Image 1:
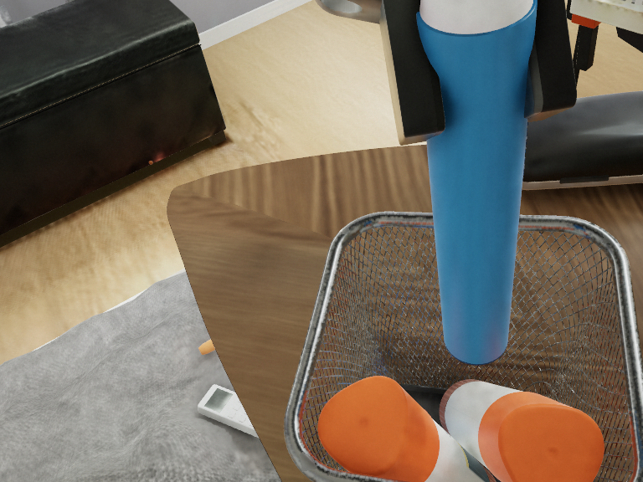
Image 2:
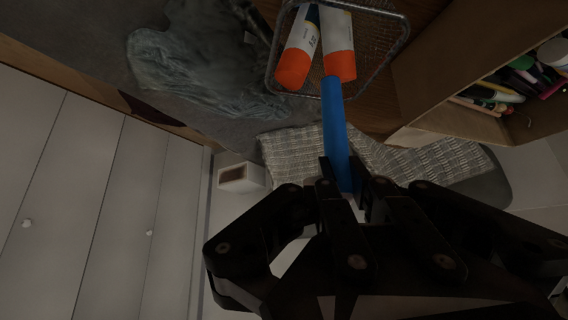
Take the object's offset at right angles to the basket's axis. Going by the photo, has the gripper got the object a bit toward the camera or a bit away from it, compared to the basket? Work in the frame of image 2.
A bit away from the camera, 8.8 mm.

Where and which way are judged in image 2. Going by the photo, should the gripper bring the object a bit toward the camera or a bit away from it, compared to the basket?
A bit toward the camera, 8.8 mm.

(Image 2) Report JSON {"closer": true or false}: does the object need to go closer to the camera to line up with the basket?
{"closer": true}

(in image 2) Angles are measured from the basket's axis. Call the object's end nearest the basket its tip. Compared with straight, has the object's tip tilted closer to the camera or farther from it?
Farther from the camera.
